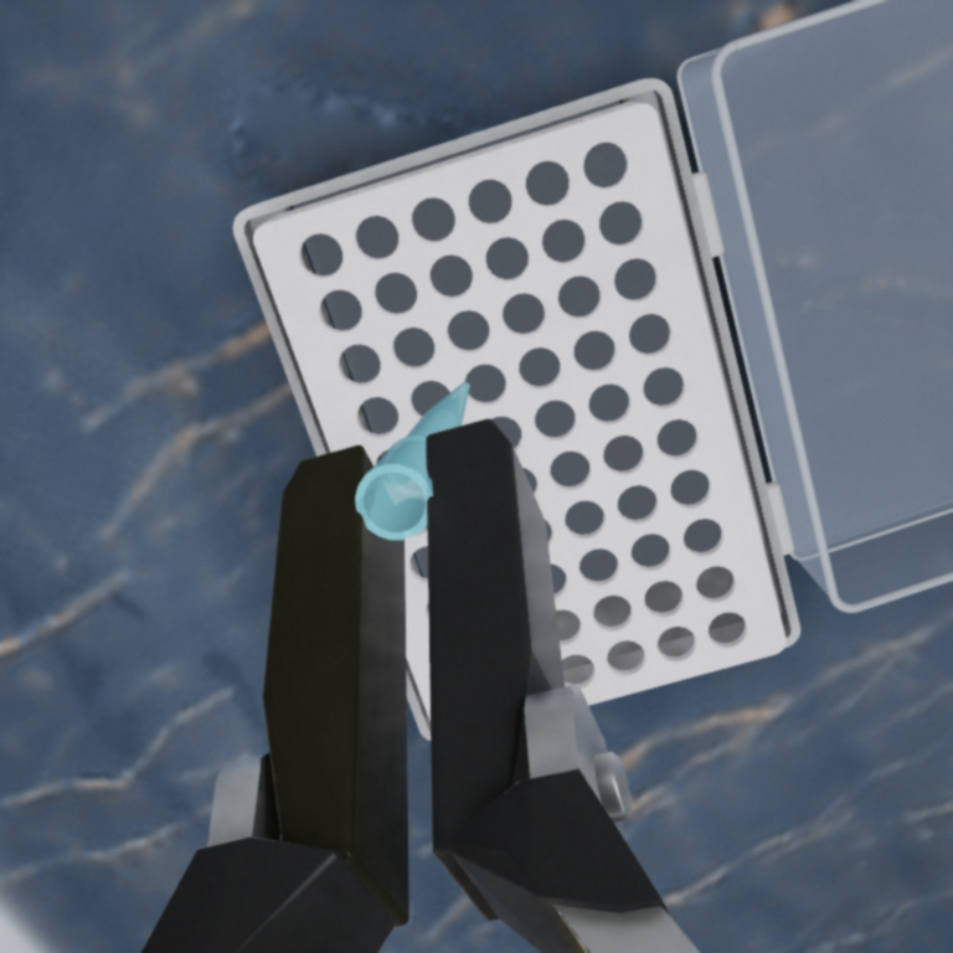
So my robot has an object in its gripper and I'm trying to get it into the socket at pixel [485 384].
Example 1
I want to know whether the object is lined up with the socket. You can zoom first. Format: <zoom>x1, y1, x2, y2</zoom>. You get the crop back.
<zoom>390, 300, 550, 460</zoom>
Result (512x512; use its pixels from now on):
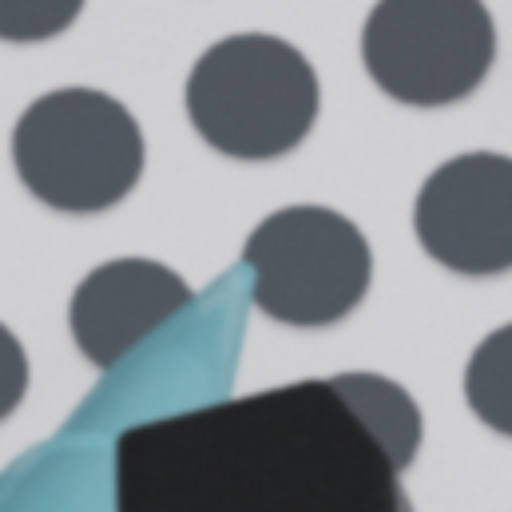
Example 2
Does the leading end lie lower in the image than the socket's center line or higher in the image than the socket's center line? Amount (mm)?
higher, 2.8 mm
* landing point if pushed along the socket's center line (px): (243, 224)
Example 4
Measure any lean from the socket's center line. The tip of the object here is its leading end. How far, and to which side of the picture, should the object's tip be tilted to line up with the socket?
7° to the left
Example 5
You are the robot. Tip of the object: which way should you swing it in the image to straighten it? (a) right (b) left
b
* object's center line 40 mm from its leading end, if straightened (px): (238, 500)
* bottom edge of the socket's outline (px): (306, 335)
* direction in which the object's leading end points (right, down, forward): [0.11, -0.27, 0.96]
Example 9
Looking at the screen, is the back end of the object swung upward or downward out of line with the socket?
upward
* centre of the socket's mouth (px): (306, 270)
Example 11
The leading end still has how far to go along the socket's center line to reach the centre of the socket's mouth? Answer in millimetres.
Unclear when looking along the axis: roughly 8 to 30 mm. A side view would help.
